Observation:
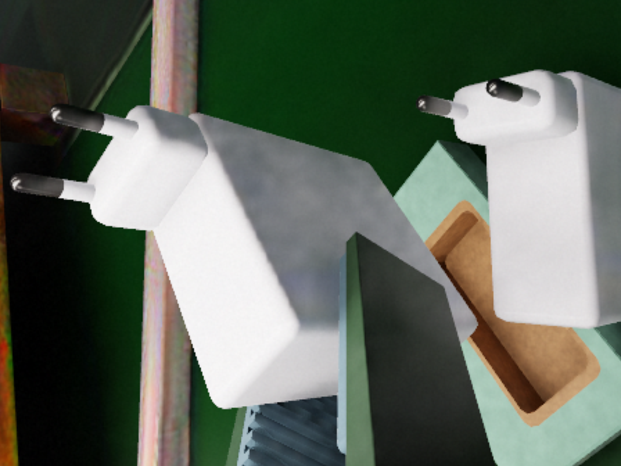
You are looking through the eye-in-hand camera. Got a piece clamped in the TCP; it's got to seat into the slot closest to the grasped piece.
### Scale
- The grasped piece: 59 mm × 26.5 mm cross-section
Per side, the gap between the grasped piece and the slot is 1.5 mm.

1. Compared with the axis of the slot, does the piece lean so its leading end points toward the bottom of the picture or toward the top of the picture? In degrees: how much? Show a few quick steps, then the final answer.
Leading end at (392, 265)
50 mm back along its center line: (249, 250)
If it were straight, that would be at (239, 274)
The difference has a component of 22.2 px toward the top of the picture
At about 4.66 px/mm, that's 22.2 / 4.66 = 4.8 mm
Its tail end leans asin(4.8 / 50) = 6° that way, so its leading end points toward the bottom of the picture
Answer: 6 degrees down
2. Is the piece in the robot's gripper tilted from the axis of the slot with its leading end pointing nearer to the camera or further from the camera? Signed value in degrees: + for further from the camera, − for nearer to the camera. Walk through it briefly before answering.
If it were straight, the piece would be seen about 42° from end-on
It's seen about 38° from end-on
Its tail end leans 42 - 38 = 4° nearer to the camera, so its leading end points further from the camera
Answer: 4
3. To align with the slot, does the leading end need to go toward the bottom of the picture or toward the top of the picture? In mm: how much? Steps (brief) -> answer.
Leading end at (392, 265), slot at (495, 306)
Gap along the axis ≈ 49.7 mm
Pushed straight in, it lands at (492, 260)
Its miss has a component of 46.6 px toward the top of the picture
Scale that way ≈ 3.13 px/mm
Offset = 46.6 / 3.13 = 14.9 mm
Answer: 14.9 mm down
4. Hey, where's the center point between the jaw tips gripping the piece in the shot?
(345, 321)
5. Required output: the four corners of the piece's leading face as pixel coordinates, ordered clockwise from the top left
(371, 161), (484, 325), (416, 386), (321, 219)
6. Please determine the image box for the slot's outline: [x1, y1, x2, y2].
[418, 206, 593, 418]
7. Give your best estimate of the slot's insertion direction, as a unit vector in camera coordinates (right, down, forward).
[0.72, 0.08, 0.69]
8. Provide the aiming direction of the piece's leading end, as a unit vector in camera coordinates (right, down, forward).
[0.67, 0.19, 0.71]
